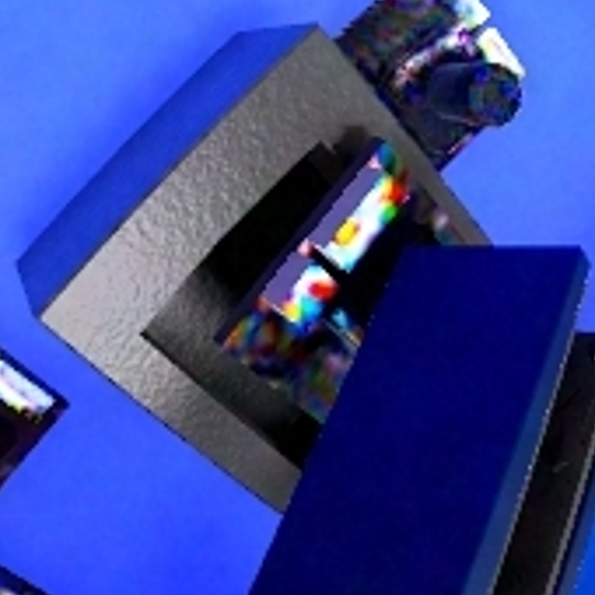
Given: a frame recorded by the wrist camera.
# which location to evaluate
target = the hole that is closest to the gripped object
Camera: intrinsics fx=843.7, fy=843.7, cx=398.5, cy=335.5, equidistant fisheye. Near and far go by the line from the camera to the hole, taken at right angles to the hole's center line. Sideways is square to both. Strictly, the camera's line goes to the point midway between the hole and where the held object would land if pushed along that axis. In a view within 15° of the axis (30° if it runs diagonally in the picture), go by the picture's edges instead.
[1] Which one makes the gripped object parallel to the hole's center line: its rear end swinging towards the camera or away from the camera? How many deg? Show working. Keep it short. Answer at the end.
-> If it were straight, the gripped object would be seen about 31° from end-on
It's seen about 43° from end-on
Its rear end leans 43 - 31 = 12° away from the camera, so its leading end points towards the camera
Final answer: 12° towards
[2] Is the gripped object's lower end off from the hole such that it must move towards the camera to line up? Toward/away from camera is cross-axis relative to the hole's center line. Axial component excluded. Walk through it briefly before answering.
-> Leading end at [363, 303], hole at [311, 316]
Gap along the axis ≈ 5.4 mm
Pushed straight in, it lands at [348, 295]
Its miss has a component of 19.8 px away from the camera
Scale that way ≈ 5.4 px/mm
Offset = 19.8 / 5.4 = 3.7 mm
Final answer: Yes
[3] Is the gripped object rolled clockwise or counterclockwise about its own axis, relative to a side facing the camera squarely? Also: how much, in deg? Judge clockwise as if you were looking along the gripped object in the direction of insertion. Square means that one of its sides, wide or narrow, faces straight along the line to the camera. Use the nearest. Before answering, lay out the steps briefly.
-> Across its leading end, its midline runs from [289, 399] to [434, 211]
Square to the camera, that would run from [304, 407] to [422, 199]
So it's rolled about 11° clockwise
Final answer: 11° clockwise
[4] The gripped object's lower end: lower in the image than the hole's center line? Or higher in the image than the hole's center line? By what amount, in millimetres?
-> 6.0 mm higher
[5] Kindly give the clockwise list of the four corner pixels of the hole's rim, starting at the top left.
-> [318, 137], [461, 305], [308, 477], [136, 331]
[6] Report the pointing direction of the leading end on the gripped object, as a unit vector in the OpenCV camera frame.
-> [-0.63, -0.36, 0.69]
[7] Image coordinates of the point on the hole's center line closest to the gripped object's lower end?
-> [325, 326]
